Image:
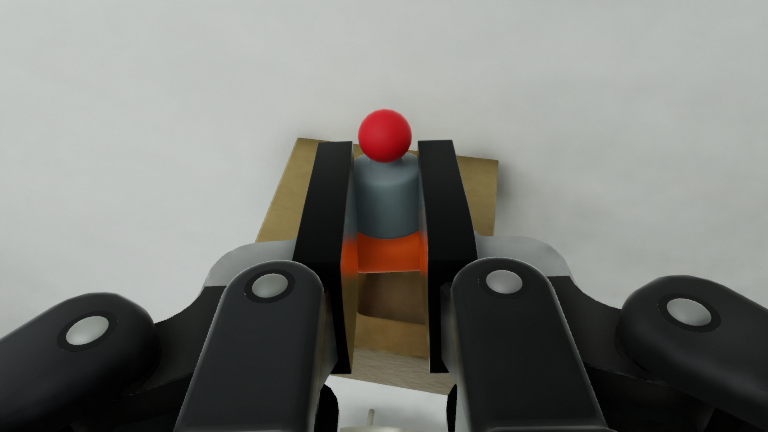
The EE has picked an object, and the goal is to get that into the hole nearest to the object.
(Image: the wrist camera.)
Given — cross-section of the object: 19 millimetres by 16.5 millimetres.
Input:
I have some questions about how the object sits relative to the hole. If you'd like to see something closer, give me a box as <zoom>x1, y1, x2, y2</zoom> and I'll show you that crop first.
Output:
<zoom>200, 40, 540, 380</zoom>
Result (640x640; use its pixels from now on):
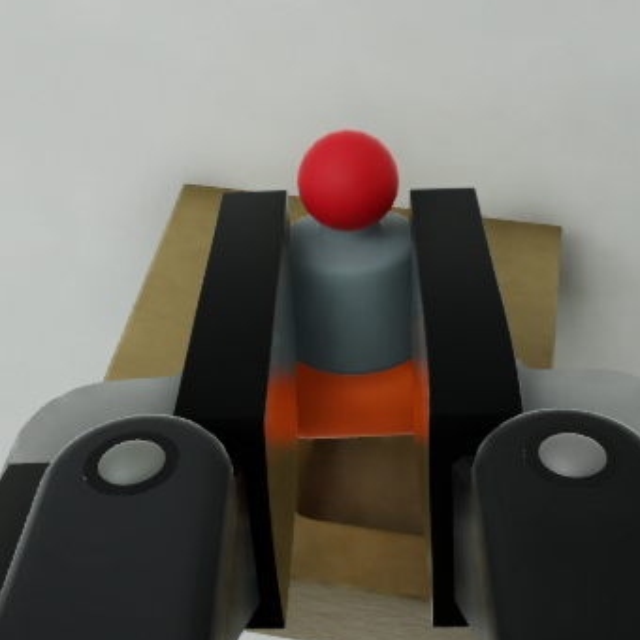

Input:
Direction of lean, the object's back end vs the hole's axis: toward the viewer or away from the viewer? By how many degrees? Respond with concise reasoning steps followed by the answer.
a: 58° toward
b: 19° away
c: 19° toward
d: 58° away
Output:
If it were straight, the object would be seen about 34° from end-on
It's seen about 53° from end-on
Its back end leans 53 - 34 = 19° away from the viewer, so its leading end points toward the viewer
Final answer: b

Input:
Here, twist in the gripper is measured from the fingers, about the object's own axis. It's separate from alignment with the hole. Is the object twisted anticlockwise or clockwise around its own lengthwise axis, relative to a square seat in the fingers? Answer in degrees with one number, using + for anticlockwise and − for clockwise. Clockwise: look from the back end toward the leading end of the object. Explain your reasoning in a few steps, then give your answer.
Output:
Across its leading end, its midline runs from (287, 396) to (424, 390)
Square in the fingers, that would run from (287, 395) to (424, 391)
So it's rolled about 1° anticlockwise
Final answer: 1

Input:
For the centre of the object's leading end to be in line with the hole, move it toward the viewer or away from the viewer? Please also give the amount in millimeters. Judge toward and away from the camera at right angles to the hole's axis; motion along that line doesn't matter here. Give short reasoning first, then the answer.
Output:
Leading end at (356, 393), hole at (386, 440)
Gap along the axis ≈ 15.1 mm
Pushed straight in, it lands at (357, 461)
Its miss has a component of 21.1 px toward the viewer
Scale that way ≈ 6.89 px/mm
Offset = 21.1 / 6.89 = 3.1 mm
Final answer: 3.1 mm away

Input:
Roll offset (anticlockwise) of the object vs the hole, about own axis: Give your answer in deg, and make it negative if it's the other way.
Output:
12

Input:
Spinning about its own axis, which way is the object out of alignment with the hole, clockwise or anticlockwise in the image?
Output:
It's out anticlockwise.

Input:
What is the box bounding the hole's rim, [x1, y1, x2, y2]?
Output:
[279, 351, 483, 543]

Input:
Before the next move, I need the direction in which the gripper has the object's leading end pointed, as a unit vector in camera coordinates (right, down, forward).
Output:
[0.04, 0.83, 0.55]

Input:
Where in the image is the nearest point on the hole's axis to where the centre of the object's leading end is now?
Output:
(388, 371)

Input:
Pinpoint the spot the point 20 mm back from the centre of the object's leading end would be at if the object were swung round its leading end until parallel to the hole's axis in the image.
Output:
(353, 276)
